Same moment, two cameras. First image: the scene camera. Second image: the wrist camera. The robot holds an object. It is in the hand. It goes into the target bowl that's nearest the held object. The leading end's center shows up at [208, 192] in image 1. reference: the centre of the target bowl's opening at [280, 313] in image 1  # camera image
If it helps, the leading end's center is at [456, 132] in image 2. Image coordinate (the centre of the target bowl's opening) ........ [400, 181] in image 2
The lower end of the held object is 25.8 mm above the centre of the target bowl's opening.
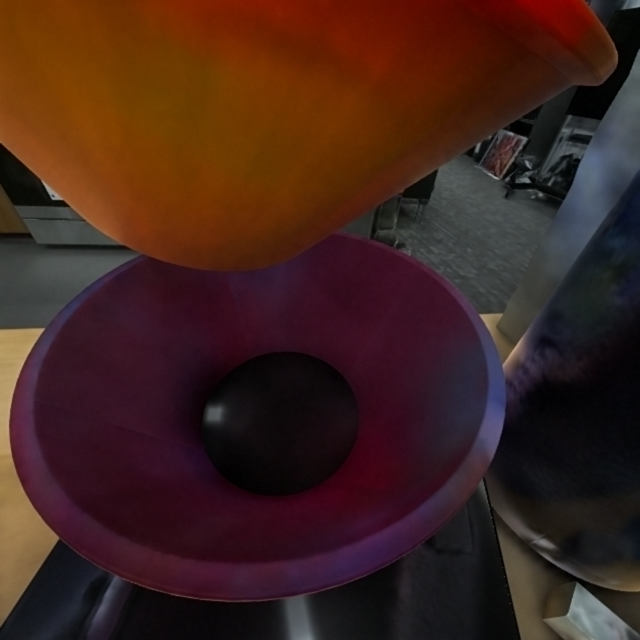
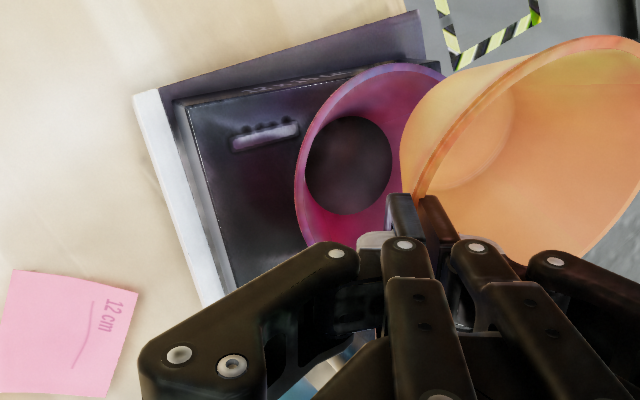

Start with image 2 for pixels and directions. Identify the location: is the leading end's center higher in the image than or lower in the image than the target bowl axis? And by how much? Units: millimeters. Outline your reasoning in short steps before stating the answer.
Leading end at [456, 132], target bowl at [400, 181]
Gap along the axis ≈ 25.8 mm
Pushed straight in, it lands at [422, 129]
Its miss has a component of 55.7 px up in the image
Scale that way ≈ 1.91 px/mm
Offset = 55.7 / 1.91 = 29.2 mm
Answer: 29.2 mm higher

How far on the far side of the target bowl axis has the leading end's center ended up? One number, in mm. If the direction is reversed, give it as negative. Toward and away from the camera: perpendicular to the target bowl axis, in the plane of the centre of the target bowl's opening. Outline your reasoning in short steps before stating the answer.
Image 2: leading end at [456, 132], target bowl at [400, 181]
Image 1: leading end at [208, 192], target bowl at [280, 313]
Let g be the gap along the axis, d the offset away from image 2's camera, and s the offset downward in image 2
s ≈ -29.1 mm
In image 2 it looks 19.2 mm out along the axis: 0.61 g + 0.79 d + 0.08 s = 19.2
In image 1 it looks -18.2 mm across the axis (right is positive): 0.63 d + 0.78 s = -18.2
Solving: g = 26.0 mm, d = 7.1 mm
Answer: +7.1
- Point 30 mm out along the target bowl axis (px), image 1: [274, 210]
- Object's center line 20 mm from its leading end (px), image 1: [214, 116]
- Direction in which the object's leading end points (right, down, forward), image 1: [-0.36, 0.57, 0.74]
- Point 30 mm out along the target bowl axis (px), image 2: [437, 191]
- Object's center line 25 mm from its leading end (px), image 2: [489, 156]
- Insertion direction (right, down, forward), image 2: [-0.44, -0.20, 0.87]
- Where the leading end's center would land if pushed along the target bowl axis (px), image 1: [223, 270]
